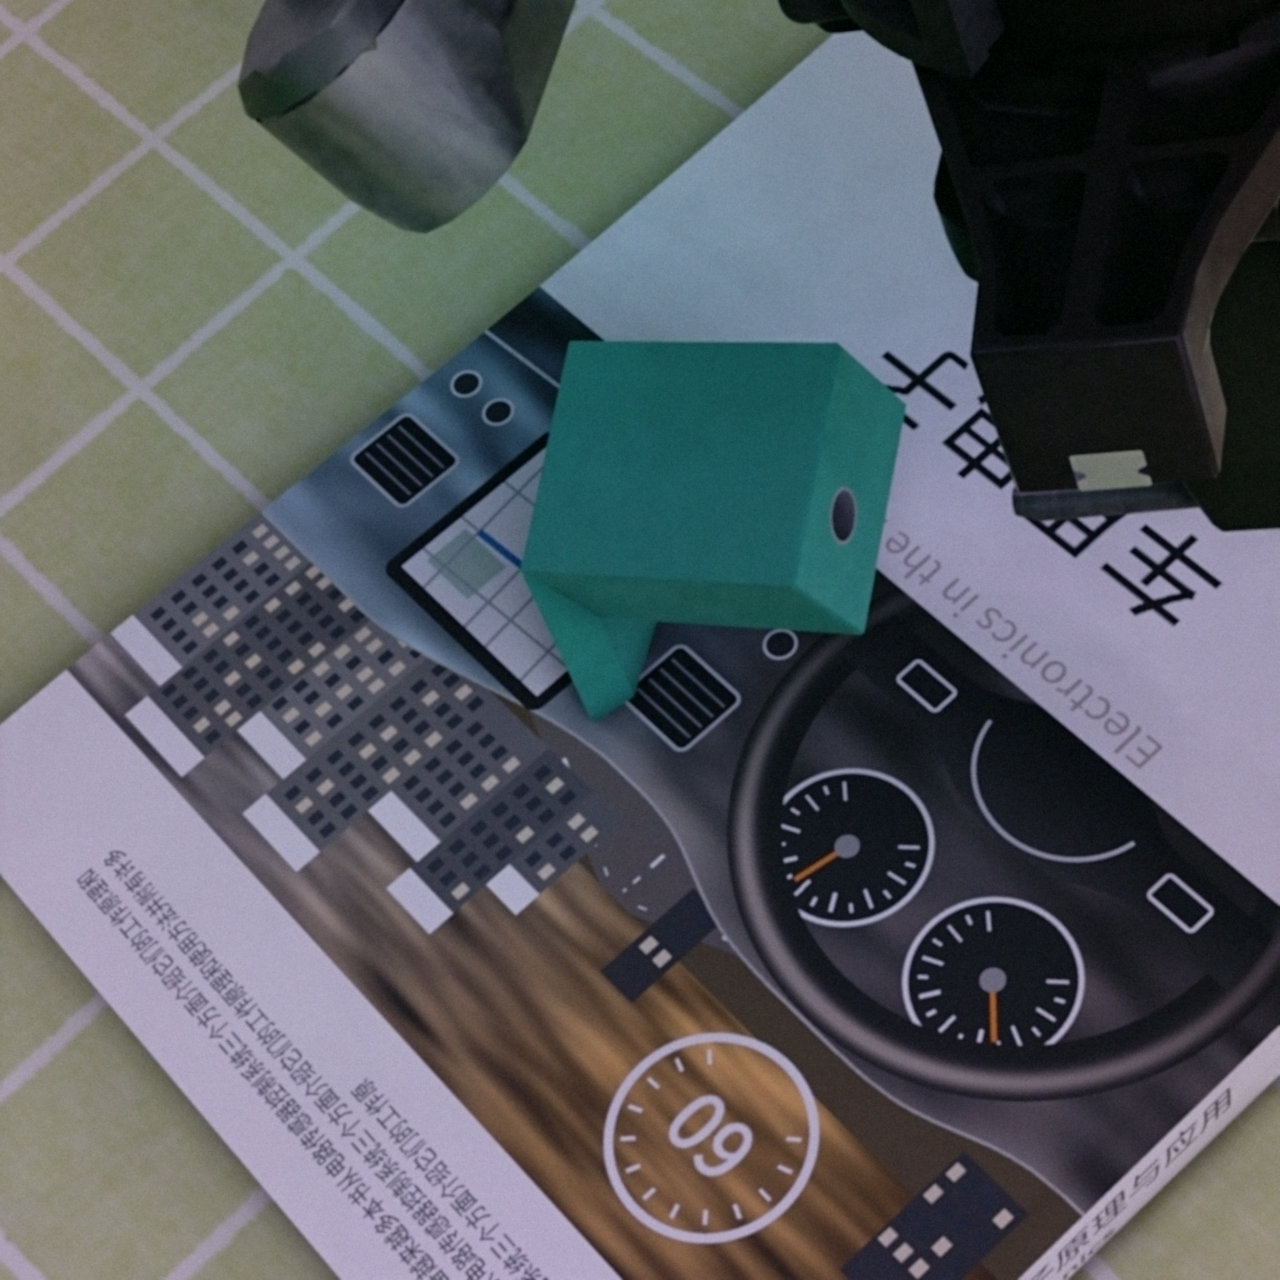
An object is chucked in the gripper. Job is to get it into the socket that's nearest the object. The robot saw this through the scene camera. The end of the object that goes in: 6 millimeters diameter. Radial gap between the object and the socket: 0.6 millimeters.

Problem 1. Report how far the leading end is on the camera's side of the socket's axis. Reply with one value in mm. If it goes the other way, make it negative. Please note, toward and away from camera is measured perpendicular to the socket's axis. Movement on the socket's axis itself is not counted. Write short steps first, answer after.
Leading end at (1015, 501), socket at (843, 515)
Gap along the axis ≈ 25.9 mm
Pushed straight in, it lands at (845, 495)
Its miss has a component of 1.3 px farther from the camera
Scale that way ≈ 3.19 px/mm
Offset = 1.3 / 3.19 = 0.4 mm
Answer: -0.4
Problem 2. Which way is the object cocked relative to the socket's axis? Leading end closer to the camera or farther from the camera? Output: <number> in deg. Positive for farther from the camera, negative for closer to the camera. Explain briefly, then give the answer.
If it were straight, the object would be seen about 67° from end-on
It's seen about 75° from end-on
Its rear end leans 75 - 67 = 8° farther from the camera, so its leading end points closer to the camera
Answer: -8
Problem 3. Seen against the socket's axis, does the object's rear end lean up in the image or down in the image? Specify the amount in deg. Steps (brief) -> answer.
Leading end at (1015, 501)
10 mm back along its center line: (1087, 495)
If it were straight, that would be at (1084, 504)
The difference has a component of 9.1 px up in the image
At about 7.45 px/mm, that's 9.1 / 7.45 = 1.2 mm
Its rear end leans asin(1.2 / 10) = 7° that way, so its leading end points down in the image
Answer: up, 7°
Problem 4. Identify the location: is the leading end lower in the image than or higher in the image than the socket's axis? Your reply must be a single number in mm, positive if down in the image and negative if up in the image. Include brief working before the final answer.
Leading end at (1015, 501), socket at (843, 515)
Gap along the axis ≈ 25.9 mm
Pushed straight in, it lands at (845, 495)
Its miss has a component of 20.7 px up in the image
Scale that way ≈ 7.11 px/mm
Offset = 20.7 / 7.11 = 2.9 mm
Answer: -2.9
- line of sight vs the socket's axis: 63°
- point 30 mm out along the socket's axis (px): (1042, 524)
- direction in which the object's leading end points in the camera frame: [-0.92, 0.07, 0.40]
